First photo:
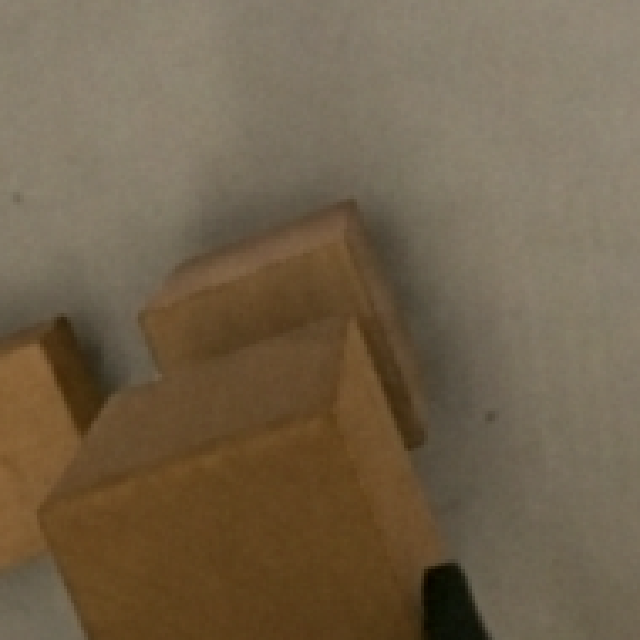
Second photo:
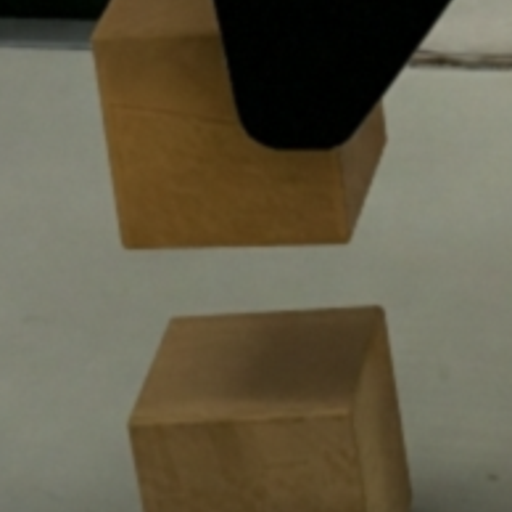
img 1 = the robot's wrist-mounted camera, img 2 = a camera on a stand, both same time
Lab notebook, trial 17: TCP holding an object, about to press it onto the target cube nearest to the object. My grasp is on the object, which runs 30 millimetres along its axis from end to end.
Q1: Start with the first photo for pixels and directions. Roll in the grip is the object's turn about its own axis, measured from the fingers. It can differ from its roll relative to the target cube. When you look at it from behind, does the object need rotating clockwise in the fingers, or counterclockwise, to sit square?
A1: clockwise
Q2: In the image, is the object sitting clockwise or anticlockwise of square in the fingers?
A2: anticlockwise
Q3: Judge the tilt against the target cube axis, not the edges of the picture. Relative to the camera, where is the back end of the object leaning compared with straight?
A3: Away from the camera
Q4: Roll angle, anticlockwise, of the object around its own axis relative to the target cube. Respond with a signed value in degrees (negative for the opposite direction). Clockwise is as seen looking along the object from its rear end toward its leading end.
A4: -1
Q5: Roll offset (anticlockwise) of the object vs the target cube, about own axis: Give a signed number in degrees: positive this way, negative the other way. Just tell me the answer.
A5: -1
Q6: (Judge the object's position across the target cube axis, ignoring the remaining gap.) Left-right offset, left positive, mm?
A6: -2.6 mm
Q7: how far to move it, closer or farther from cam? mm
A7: closer, 2.3 mm
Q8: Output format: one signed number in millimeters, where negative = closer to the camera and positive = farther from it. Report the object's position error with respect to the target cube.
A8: 2.3
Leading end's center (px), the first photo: (276, 471)
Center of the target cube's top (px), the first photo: (280, 381)
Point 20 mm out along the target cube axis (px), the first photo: (263, 435)
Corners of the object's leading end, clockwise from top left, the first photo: (108, 393), (352, 308), (445, 550), (203, 627)
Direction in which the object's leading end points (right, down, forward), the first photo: [0.09, -0.11, 0.99]
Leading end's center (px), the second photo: (257, 196)
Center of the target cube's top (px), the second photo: (257, 360)
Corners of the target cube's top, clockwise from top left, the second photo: (168, 314), (386, 301), (351, 409), (123, 422)
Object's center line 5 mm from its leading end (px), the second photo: (252, 161)
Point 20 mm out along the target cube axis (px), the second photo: (234, 223)
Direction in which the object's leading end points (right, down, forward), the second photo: [0.10, 0.90, 0.42]
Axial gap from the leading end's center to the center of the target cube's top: 23.2 mm
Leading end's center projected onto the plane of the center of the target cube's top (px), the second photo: (283, 356)
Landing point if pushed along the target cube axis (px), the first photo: (294, 403)
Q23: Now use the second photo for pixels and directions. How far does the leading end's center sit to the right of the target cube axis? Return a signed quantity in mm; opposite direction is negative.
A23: 3.5
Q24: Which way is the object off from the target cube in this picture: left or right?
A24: right
